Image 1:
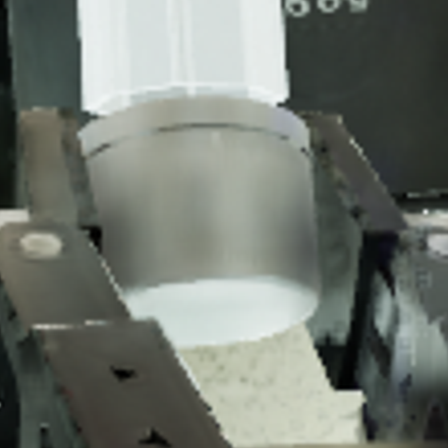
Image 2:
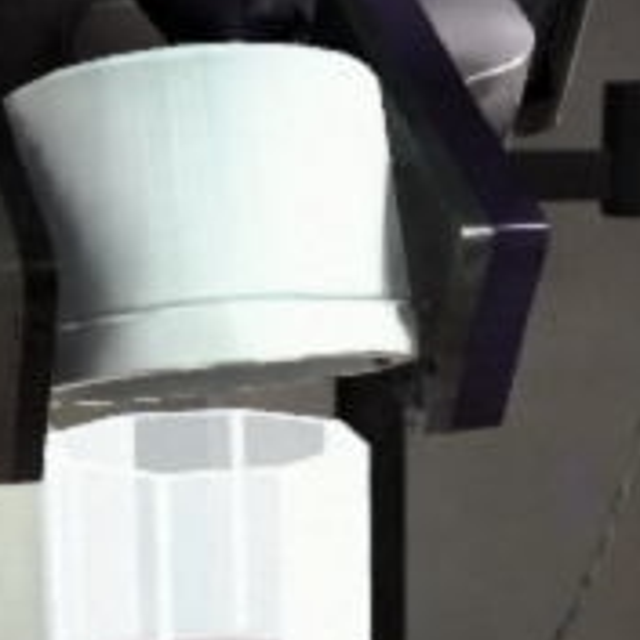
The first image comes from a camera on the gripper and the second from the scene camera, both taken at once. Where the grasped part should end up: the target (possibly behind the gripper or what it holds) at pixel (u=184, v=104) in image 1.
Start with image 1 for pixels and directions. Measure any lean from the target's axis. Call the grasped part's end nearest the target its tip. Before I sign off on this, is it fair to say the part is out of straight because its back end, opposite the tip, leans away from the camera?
No
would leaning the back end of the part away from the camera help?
yes
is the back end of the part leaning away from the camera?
no
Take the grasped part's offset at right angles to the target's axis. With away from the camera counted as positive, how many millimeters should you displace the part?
-2.8 mm
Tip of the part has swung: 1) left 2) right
1
